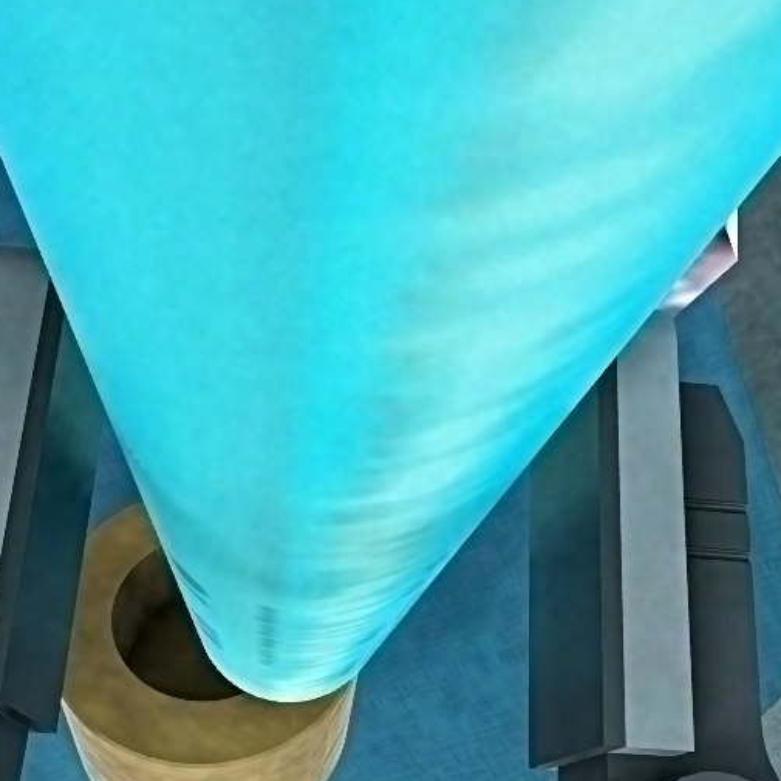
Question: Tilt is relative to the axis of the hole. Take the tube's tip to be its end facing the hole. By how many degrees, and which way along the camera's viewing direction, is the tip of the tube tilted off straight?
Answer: 19.8° away from the camera

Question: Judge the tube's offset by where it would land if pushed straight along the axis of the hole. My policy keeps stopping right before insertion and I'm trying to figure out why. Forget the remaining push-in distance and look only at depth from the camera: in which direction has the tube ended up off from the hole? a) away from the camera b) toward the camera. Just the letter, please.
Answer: b

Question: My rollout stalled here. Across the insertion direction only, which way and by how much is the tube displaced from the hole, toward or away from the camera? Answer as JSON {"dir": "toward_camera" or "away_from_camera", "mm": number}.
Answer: {"dir": "toward_camera", "mm": 5.5}

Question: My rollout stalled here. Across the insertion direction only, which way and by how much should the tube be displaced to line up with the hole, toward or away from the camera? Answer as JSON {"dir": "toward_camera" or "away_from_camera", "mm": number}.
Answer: {"dir": "away_from_camera", "mm": 5.5}

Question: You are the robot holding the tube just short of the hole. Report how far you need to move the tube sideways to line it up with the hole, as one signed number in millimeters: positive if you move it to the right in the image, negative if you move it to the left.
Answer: -19.1 mm
